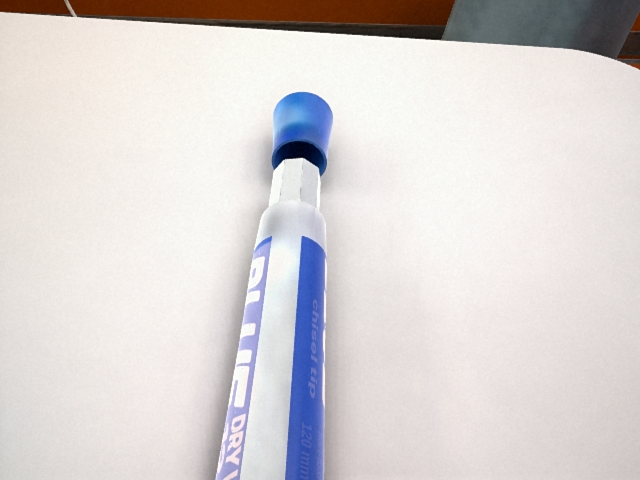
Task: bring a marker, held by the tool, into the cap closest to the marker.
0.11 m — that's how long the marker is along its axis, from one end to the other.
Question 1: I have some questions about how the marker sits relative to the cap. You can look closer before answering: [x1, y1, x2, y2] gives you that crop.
[200, 120, 400, 320]
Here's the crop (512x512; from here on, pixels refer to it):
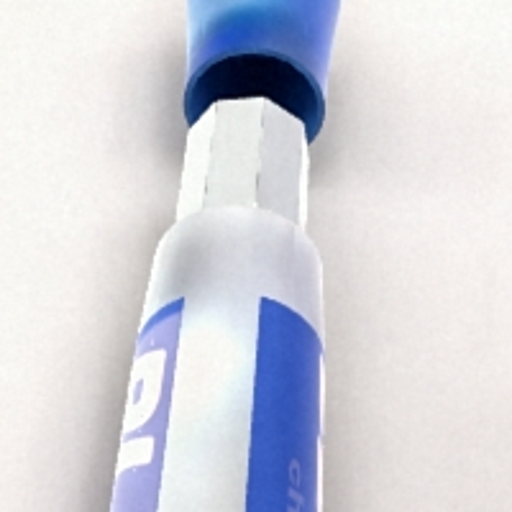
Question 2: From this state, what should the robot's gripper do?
Shift the marker 2 mm away from the camera. Then guide it straight in.
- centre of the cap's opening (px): (254, 108)
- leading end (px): (249, 145)
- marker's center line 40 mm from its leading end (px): (222, 438)
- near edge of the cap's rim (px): (259, 53)
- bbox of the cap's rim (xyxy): [189, 53, 318, 159]
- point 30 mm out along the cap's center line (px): (237, 293)
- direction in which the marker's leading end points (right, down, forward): [0.03, -0.70, 0.71]
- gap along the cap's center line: 9 mm
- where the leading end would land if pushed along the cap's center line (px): (253, 96)
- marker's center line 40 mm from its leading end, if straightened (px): (222, 433)
